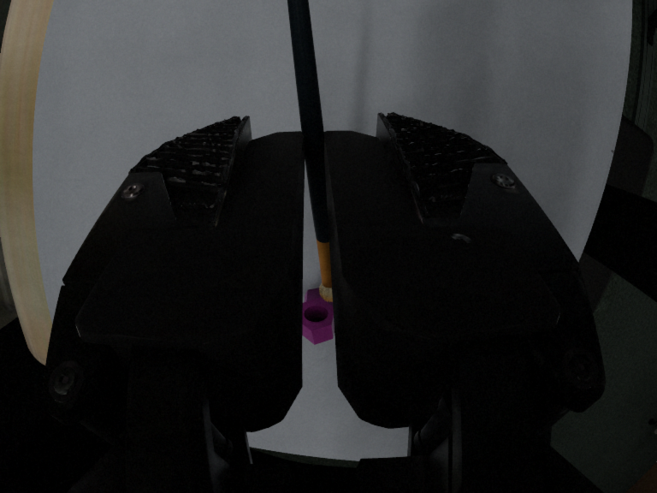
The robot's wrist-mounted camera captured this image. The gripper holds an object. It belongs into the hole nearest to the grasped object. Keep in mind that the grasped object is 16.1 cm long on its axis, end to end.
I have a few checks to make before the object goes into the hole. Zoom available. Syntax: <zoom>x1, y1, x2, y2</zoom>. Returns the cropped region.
<zoom>270, 240, 390, 360</zoom>
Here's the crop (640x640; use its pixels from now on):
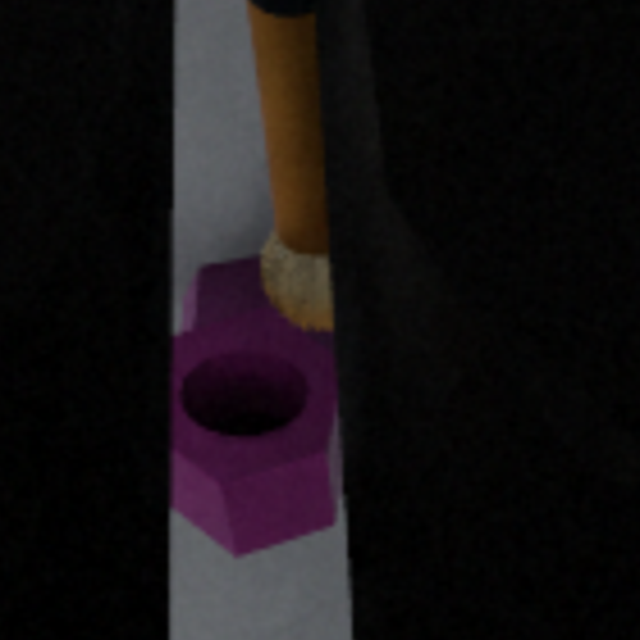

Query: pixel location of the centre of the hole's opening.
[244, 393]

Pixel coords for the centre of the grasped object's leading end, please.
[327, 310]

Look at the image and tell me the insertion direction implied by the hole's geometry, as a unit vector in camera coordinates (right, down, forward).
[0.06, 0.67, 0.74]

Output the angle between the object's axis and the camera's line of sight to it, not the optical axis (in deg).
30

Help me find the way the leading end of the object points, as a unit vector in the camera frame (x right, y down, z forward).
[0.07, 0.62, 0.78]

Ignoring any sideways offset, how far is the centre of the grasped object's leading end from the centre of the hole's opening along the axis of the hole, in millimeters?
18.0 mm

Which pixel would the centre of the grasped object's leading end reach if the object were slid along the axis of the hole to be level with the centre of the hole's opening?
[336, 399]

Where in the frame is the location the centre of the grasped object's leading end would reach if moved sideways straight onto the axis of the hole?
[227, 303]

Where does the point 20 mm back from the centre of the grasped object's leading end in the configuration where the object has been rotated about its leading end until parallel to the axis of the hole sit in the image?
[316, 191]

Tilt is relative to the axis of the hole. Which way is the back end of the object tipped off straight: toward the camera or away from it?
The back end is tipped toward the camera.

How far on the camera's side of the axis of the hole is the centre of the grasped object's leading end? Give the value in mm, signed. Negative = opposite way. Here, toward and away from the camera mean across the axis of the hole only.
2.4

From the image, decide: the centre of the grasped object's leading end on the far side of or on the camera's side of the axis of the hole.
camera's side
